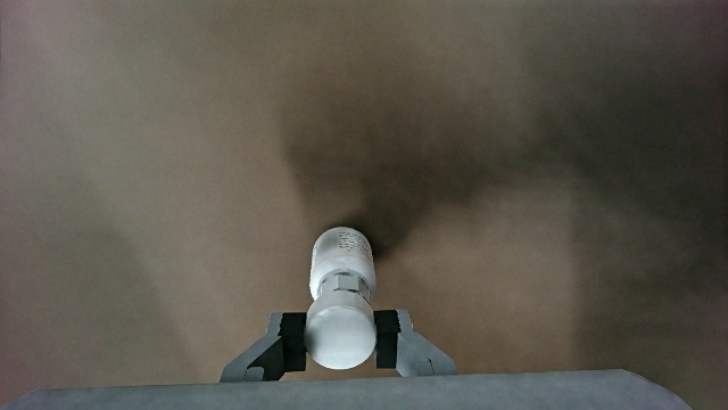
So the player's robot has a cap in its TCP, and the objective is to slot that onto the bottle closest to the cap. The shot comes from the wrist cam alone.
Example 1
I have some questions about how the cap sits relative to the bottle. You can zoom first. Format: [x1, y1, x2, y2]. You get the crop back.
[280, 240, 400, 360]
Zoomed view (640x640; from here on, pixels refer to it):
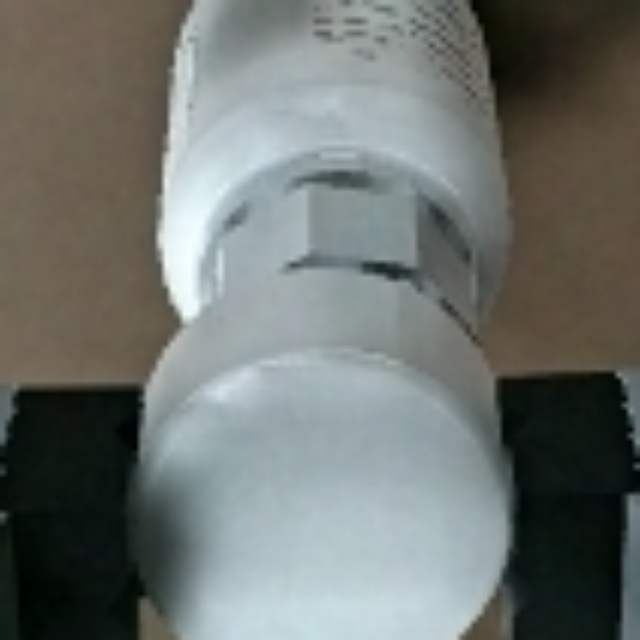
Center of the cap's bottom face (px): [321, 429]
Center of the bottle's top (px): [340, 369]
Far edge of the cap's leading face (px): [325, 585]
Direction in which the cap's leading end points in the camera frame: [-0.05, -0.29, 0.96]
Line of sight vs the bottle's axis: 38 degrees
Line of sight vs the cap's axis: 32 degrees
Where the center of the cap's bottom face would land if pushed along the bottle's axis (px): [320, 350]
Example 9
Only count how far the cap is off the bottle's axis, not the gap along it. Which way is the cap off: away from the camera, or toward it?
toward
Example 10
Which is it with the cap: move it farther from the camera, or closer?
Move it farther from the camera, 2.0 mm.
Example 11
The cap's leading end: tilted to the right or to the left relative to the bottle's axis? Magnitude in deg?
0 degrees
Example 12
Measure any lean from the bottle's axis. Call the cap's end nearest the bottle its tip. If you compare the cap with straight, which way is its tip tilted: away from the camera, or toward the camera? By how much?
Away from the camera, 7 degrees
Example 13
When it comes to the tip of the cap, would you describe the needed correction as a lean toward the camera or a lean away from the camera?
Toward
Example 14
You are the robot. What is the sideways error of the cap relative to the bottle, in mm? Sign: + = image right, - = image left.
-1.7 mm
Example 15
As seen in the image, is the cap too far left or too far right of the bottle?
Too far left
